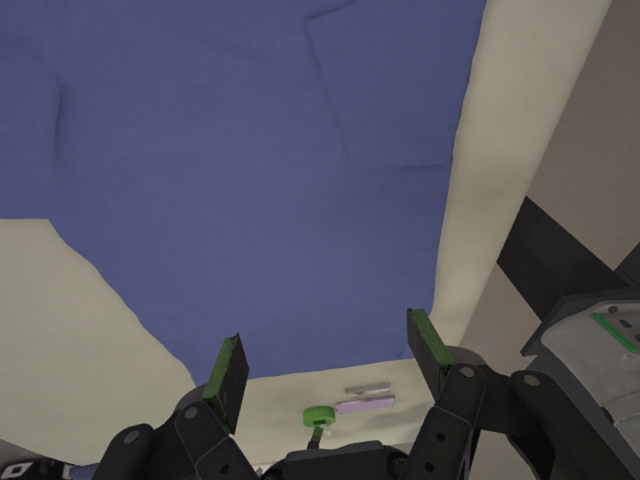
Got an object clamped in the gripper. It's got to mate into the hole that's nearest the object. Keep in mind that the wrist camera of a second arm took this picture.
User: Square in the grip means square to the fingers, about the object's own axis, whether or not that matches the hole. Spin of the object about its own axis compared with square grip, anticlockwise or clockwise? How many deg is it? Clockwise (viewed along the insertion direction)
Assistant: Can't tell exactly from this view: somewhere between 2° clockwise and 40° anticlockwise. A closer look or another angle would help.
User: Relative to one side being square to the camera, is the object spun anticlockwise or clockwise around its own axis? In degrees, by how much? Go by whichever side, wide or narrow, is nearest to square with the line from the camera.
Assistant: Can't tell exactly from this view: somewhere between 29° clockwise and 13° anticlockwise. I'd look again from closer, or from another side.
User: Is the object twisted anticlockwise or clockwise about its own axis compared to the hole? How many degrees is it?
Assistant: Hard to tell from this view: probably between 18° clockwise and 24° anticlockwise. I'd look again from closer, or from another side.
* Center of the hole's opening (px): (319, 422)
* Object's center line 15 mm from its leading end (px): (325, 432)
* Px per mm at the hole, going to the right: 0.4
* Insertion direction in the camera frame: [-0.09, -0.66, 0.75]
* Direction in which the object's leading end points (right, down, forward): [-0.11, -0.66, 0.74]
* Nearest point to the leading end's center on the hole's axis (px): (319, 425)
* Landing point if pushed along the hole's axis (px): (324, 422)
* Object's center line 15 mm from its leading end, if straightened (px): (325, 432)
